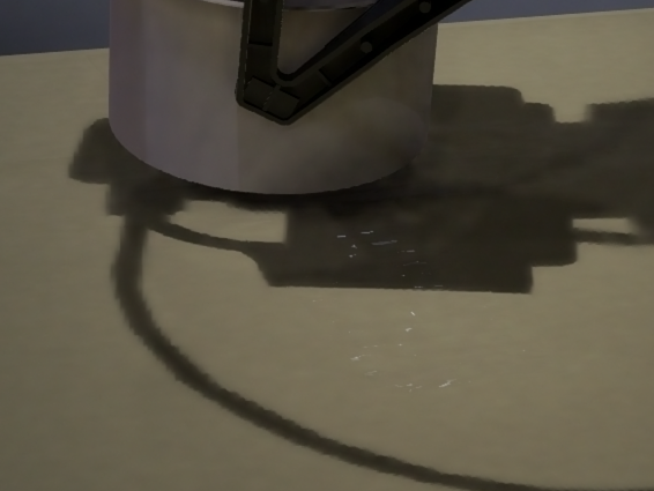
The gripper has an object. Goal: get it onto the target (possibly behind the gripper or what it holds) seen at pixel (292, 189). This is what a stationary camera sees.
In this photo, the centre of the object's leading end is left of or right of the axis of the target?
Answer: left
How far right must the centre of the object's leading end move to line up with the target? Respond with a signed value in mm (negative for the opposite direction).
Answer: +6
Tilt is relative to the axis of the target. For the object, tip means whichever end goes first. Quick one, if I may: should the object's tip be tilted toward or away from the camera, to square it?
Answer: Toward
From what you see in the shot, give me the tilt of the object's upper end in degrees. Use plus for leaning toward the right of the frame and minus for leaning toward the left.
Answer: 3°
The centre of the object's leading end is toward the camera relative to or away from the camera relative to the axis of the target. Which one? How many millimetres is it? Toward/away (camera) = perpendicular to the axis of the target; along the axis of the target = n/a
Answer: away, 3 mm
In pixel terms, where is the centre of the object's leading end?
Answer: [269, 119]
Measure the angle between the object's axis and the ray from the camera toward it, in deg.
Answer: 64°
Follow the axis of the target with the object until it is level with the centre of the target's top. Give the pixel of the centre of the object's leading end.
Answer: [270, 184]
